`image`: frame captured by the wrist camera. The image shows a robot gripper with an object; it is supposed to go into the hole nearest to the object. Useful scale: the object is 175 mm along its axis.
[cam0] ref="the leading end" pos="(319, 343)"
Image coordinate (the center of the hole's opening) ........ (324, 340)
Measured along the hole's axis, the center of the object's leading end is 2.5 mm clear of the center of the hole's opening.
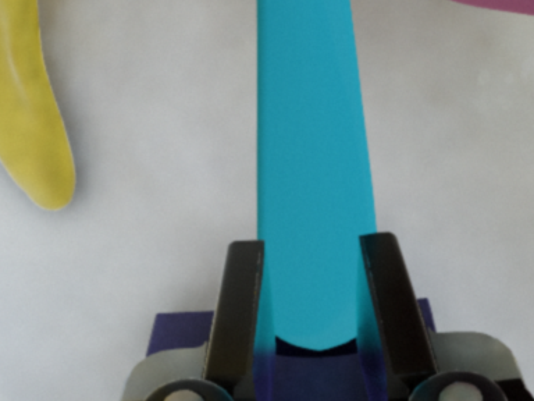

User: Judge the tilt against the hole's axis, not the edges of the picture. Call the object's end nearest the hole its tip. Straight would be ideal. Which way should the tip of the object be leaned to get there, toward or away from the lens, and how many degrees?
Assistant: Away from the lens, 5°
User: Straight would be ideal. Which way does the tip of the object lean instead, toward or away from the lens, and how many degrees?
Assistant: Toward the lens, 5°
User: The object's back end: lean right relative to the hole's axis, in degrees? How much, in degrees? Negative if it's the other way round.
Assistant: 1
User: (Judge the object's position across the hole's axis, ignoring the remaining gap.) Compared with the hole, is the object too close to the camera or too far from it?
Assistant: Too close
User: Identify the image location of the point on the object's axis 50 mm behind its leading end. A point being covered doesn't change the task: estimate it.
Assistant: (309, 114)
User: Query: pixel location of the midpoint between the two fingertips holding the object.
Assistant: (315, 281)
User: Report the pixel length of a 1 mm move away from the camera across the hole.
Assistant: 3.5
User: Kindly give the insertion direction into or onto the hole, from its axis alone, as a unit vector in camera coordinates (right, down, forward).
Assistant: [0.12, 0.76, 0.64]
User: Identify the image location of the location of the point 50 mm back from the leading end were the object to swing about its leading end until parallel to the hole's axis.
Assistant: (303, 126)
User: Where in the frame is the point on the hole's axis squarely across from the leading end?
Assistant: (323, 333)
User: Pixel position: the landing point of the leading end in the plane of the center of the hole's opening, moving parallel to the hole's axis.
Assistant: (320, 350)
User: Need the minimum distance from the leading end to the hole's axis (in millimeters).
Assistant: 2.9 mm
